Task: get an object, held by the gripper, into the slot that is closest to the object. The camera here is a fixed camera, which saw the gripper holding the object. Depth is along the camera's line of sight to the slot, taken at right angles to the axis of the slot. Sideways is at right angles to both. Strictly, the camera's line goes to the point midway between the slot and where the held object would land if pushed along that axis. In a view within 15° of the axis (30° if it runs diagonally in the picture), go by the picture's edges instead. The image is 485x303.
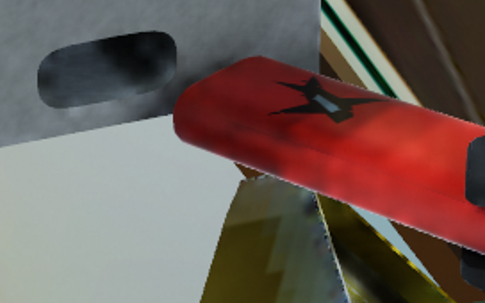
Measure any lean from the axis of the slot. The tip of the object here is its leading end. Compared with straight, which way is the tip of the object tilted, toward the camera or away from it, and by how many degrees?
Toward the camera, 17.2°

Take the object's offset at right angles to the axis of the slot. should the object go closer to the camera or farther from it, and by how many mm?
closer to the camera, 15.2 mm

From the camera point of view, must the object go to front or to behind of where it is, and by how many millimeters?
To front, 15.2 mm

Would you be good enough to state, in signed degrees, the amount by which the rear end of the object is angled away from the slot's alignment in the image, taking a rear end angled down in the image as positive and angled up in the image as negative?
-18.6°

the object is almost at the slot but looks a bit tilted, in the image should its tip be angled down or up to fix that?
its tip should be angled up.
